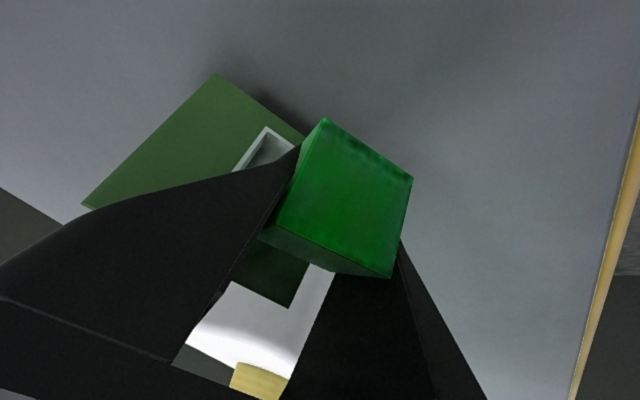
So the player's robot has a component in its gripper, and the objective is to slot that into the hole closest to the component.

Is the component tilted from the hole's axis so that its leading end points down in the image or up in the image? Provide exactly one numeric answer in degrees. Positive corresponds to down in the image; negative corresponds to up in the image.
-1
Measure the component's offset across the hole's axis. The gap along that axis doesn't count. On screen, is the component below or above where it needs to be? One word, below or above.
below
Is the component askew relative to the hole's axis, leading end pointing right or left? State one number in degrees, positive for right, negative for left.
-1
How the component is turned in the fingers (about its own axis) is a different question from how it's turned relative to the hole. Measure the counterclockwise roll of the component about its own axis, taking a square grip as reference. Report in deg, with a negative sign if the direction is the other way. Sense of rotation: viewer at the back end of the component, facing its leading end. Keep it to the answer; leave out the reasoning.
6
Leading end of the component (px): (308,216)
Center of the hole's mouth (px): (283,185)
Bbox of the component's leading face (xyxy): [249, 161, 354, 272]
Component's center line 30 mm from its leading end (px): (342,202)
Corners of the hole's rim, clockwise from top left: (267,131), (333,177), (300,242), (220,194)
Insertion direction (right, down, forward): [-0.42, 0.24, 0.88]
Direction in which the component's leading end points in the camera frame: [-0.43, 0.21, 0.88]
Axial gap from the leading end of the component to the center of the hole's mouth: 4.2 mm
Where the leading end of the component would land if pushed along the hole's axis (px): (305,217)
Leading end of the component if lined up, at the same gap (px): (286,182)
